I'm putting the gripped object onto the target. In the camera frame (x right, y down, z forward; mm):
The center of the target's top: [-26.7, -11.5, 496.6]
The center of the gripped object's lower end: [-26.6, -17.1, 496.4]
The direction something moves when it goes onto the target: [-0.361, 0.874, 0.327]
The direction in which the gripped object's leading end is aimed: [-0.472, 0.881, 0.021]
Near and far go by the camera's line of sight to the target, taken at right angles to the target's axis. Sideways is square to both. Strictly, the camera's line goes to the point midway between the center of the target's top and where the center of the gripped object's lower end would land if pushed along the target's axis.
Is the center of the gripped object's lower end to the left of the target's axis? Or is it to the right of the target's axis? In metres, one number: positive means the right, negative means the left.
-0.002
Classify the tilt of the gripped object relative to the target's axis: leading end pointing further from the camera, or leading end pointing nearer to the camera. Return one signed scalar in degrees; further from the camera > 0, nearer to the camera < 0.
-17
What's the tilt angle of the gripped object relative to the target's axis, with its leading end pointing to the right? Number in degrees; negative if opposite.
-7
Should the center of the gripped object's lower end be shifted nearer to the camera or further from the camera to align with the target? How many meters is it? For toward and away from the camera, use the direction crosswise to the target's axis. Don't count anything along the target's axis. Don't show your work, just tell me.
Nearer, 0.002 m
